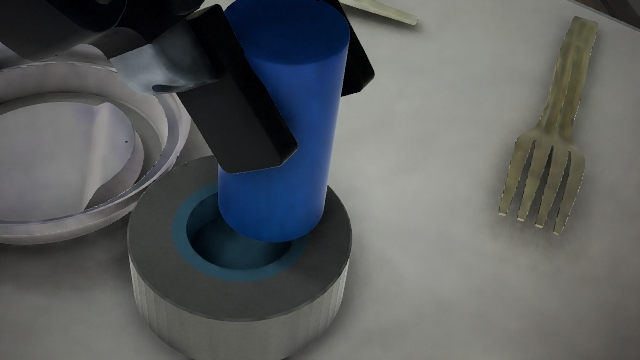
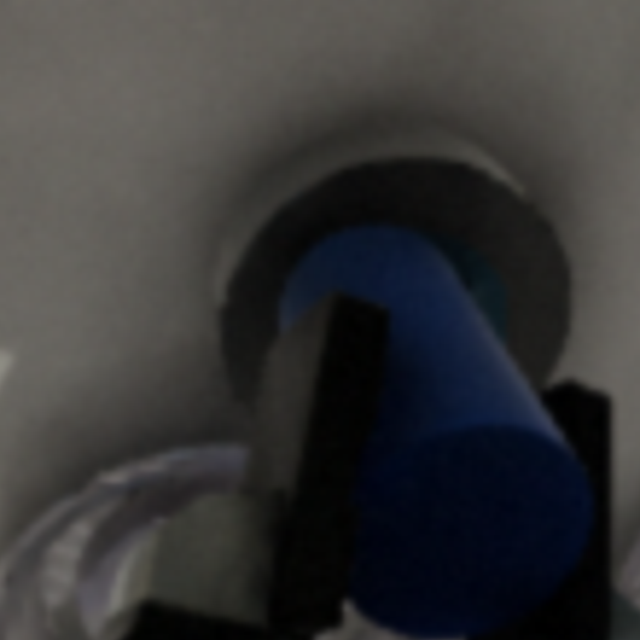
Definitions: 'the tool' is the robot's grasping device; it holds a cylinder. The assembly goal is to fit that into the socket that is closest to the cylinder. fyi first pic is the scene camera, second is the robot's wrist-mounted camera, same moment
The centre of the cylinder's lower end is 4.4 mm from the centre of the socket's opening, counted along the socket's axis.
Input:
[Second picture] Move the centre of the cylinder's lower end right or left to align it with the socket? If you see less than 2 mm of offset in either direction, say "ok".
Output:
right
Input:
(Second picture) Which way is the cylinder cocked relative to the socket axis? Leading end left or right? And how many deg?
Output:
left, 1 degree
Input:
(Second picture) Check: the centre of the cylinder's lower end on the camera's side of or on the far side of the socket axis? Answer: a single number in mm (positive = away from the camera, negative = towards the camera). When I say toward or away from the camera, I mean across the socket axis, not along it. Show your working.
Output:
The second picture: leading end at (370, 309), socket at (404, 331)
The first picture: leading end at (271, 202), socket at (241, 227)
Let g be the gap along the axis, d the offset away from the second picture's camera, and s the offset to the right in the second picture
s ≈ -3.8 mm
In the second picture it looks -5.7 mm out along the axis: 0.5 g + 0.87 d + 0.02 s = -5.7
In the first picture it looks 7.0 mm out along the axis: 0.66 g - 0.14 d - 0.74 s = 7.0
Solving: g = 4.4 mm, d = -9.0 mm
So: -9.0
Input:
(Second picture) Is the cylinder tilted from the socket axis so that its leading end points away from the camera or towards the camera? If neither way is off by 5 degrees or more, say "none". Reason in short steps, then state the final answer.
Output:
If it were straight, the cylinder would be seen about 28° from end-on
It's seen about 27° from end-on
Its rear end leans 28 - 27 = 1° towards the camera, so its leading end points away from the camera
So: none
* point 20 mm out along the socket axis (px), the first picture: (242, 176)
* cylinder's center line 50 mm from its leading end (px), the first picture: (284, 58)
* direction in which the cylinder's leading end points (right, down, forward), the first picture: [-0.11, 0.70, 0.71]
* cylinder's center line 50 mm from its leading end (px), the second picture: (446, 486)
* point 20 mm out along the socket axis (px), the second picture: (430, 390)
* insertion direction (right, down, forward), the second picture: [-0.24, -0.45, 0.86]
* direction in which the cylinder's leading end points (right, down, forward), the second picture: [-0.25, -0.43, 0.87]
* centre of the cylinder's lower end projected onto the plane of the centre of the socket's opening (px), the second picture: (366, 297)
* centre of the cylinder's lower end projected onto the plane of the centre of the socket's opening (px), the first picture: (270, 213)
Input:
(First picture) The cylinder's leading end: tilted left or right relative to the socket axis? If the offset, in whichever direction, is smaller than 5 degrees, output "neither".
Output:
neither
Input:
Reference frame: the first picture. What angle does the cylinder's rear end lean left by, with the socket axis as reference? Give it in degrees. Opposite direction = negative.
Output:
-1
